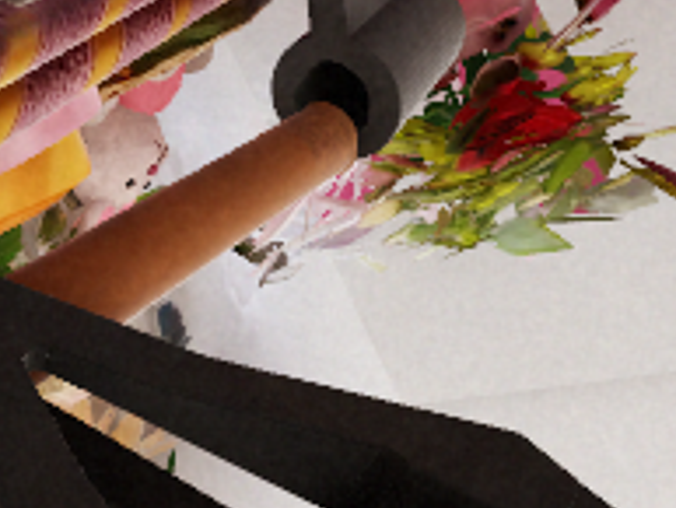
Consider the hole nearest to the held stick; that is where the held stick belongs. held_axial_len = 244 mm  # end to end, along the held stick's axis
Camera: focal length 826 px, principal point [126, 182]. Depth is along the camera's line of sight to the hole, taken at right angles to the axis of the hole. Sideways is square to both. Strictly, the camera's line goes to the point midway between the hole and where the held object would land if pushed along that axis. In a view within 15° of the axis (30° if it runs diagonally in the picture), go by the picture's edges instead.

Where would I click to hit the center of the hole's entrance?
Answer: [332, 100]
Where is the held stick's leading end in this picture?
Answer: [325, 138]
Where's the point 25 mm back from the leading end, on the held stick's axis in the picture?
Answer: [276, 169]
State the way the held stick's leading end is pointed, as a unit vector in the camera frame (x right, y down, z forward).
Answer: [0.62, -0.32, 0.71]
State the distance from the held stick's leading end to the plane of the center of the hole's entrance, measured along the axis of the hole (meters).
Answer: 0.009
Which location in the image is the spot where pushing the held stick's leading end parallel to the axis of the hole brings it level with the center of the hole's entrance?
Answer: [338, 124]
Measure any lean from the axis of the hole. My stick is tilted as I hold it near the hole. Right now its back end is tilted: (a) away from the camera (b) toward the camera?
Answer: b
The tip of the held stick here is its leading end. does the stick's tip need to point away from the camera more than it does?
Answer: no
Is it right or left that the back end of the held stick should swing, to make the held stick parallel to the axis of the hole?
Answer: Right
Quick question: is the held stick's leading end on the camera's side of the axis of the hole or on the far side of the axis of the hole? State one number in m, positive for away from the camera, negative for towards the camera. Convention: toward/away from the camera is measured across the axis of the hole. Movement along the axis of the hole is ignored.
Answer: 0.004
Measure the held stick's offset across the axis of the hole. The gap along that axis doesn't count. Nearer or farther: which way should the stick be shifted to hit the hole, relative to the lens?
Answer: Nearer
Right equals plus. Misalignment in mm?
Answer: 5 mm
